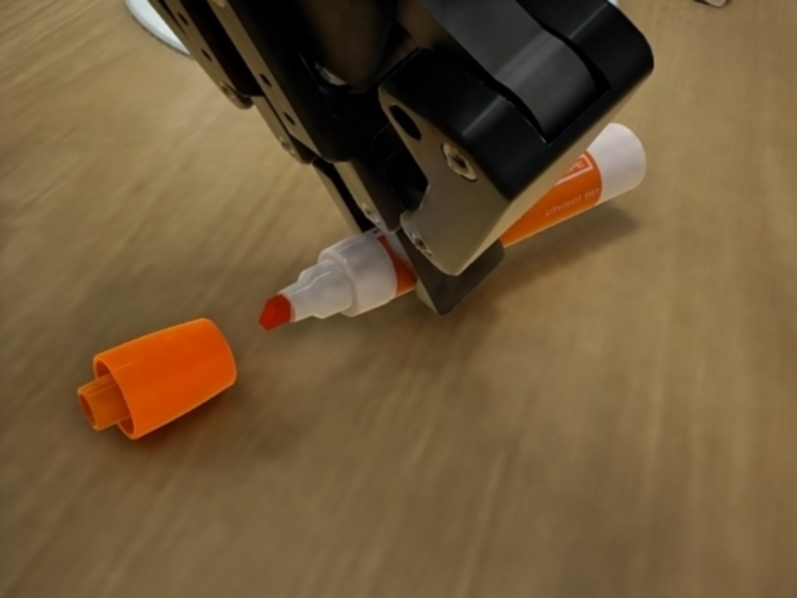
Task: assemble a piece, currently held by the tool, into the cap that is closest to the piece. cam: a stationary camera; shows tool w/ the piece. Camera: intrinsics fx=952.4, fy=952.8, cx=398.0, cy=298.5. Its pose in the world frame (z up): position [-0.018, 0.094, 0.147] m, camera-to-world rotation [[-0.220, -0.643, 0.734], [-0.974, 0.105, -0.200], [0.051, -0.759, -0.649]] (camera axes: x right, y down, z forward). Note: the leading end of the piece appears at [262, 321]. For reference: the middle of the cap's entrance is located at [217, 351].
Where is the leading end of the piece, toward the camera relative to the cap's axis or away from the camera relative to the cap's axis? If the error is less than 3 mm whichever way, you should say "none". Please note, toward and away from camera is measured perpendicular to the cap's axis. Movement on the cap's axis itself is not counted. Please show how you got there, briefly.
Leading end at [262, 321], cap at [217, 351]
Gap along the axis ≈ 10.6 mm
Pushed straight in, it lands at [217, 341]
Its miss has a component of 3.8 px toward the camera
Scale that way ≈ 1.58 px/mm
Offset = 3.8 / 1.58 = 2.4 mm
=> none
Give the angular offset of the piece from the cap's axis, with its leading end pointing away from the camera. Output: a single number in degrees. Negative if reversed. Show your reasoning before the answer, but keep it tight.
Leading end at [262, 321]
50 mm back along its center line: [444, 238]
If it were straight, that would be at [444, 240]
The difference has a component of 1.4 px toward the camera
At about 2.35 px/mm, that's 1.4 / 2.35 = 0.6 mm
Its back end leans asin(0.6 / 50) = 1° that way, so its leading end points away from the camera
=> 1
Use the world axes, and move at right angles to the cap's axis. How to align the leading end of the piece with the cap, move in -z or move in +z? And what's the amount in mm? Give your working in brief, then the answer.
Move down in the image ≈ 1.9 mm, along [-0.65, -0.31, -0.69]
Move away from the camera ≈ 2.4 mm, along [0.63, 0.29, -0.72]
z: 1.9 × -0.69 + 2.4 × -0.72 = -3.0 mm
=> -z, 3.0 mm
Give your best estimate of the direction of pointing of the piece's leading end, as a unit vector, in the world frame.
[-0.42, 0.91, -0.02]
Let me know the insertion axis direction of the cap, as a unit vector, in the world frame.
[-0.43, 0.90, 0.00]
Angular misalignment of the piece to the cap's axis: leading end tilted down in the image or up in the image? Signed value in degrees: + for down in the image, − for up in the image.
0
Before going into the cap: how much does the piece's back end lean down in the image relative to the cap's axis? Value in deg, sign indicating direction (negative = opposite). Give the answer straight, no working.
0
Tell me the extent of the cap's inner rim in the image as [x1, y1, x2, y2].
[202, 322, 234, 379]
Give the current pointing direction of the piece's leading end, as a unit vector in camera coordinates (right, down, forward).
[-0.79, 0.38, -0.48]
